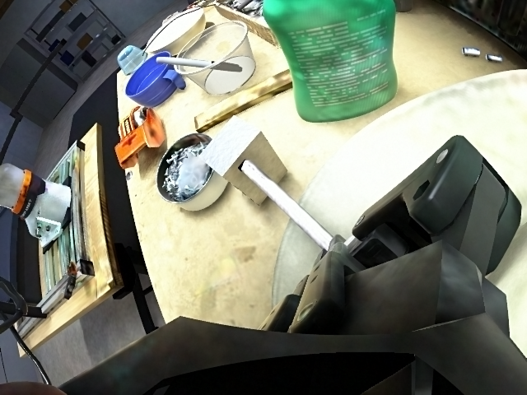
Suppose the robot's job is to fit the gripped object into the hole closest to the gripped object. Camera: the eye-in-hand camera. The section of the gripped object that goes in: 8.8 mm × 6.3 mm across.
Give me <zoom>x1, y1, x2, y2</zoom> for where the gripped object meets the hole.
<zoom>210, 120, 310, 220</zoom>
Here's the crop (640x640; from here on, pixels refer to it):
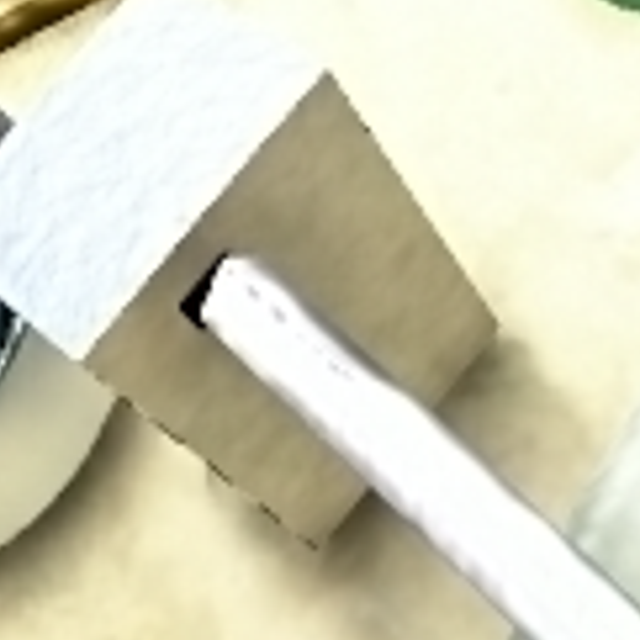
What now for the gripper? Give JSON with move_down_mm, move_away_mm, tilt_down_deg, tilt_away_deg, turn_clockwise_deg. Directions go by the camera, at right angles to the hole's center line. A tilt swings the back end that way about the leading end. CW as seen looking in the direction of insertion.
{"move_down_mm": 1.3, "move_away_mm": 7.7, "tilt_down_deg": -6, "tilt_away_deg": -1, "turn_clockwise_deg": 35}
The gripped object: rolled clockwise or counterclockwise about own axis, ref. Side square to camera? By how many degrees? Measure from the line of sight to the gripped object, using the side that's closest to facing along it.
Hard to tell from this view: probably between 9.0° counterclockwise and 38.0° counterclockwise. I'd look again from closer, or from another side.
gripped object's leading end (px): (228, 286)
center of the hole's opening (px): (215, 289)
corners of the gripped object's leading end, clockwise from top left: (221, 255), (261, 253), (235, 315), (196, 319)
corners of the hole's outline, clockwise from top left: (228, 245), (252, 271), (202, 332), (176, 307)
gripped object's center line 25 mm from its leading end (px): (364, 414)
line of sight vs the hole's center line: 52.8°
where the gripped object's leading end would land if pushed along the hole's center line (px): (189, 257)
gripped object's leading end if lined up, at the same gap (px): (253, 317)
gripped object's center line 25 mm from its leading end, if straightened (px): (378, 395)
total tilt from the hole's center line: 5.7°
